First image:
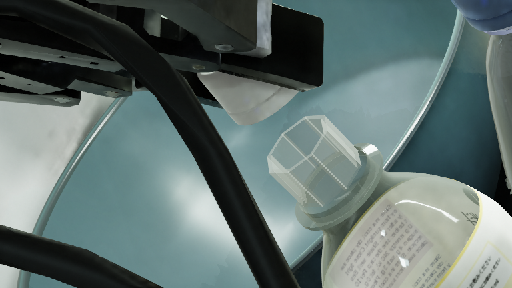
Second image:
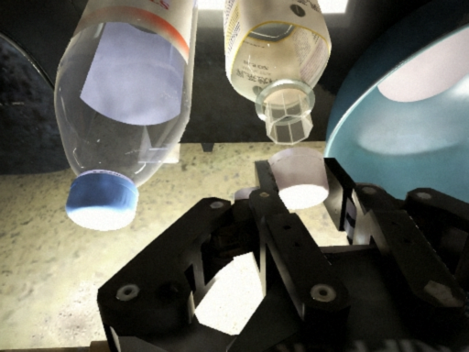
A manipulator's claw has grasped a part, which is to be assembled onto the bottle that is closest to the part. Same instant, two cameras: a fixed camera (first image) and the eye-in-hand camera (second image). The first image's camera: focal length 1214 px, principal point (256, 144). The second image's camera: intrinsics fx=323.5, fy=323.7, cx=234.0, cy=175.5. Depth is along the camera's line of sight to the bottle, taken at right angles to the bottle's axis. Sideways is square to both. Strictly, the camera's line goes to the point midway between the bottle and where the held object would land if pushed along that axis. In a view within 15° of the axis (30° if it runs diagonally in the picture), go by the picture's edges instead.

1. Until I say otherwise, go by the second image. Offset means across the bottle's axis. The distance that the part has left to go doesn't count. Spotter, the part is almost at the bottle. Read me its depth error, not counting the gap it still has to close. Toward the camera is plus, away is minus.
-8.7 mm
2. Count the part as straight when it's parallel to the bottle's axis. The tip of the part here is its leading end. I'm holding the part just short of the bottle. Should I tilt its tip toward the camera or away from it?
Away from the camera.
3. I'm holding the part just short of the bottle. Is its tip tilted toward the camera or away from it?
Toward the camera.
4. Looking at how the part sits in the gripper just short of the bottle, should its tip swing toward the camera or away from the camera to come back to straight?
Its tip should swing 4° away from the camera.
